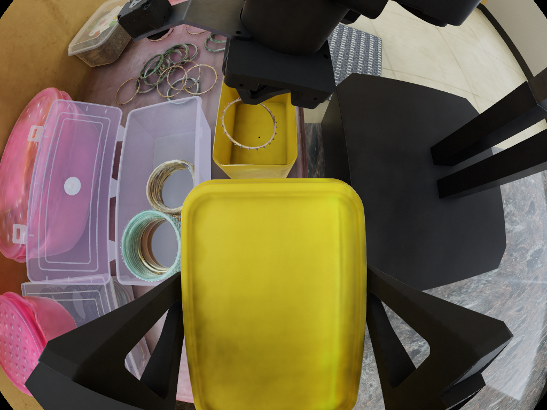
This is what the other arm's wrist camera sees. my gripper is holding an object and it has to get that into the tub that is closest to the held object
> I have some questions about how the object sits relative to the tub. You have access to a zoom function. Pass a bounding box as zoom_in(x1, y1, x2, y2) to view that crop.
zoom_in(130, 10, 400, 280)
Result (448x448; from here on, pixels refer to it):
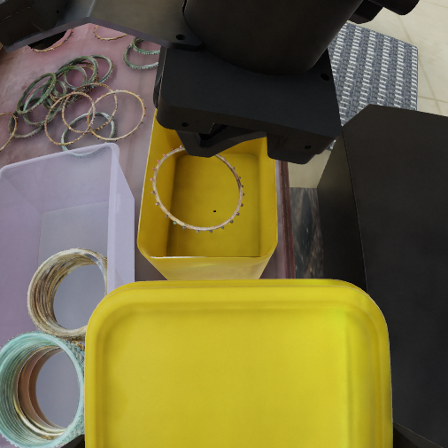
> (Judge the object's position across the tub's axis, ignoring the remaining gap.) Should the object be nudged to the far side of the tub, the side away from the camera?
Yes
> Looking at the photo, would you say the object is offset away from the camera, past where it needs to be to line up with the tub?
No
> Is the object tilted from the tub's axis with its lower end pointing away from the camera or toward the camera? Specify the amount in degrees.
away, 7 degrees
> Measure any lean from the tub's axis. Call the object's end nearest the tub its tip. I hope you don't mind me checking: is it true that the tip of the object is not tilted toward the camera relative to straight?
Yes
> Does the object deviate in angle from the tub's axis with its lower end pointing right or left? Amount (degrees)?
left, 23 degrees
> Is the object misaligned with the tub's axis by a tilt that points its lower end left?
yes
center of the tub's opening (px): [210, 166]
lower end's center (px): [198, 187]
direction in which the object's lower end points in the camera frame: [-0.41, 0.11, 0.90]
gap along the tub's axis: 11 mm
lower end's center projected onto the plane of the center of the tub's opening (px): [199, 196]
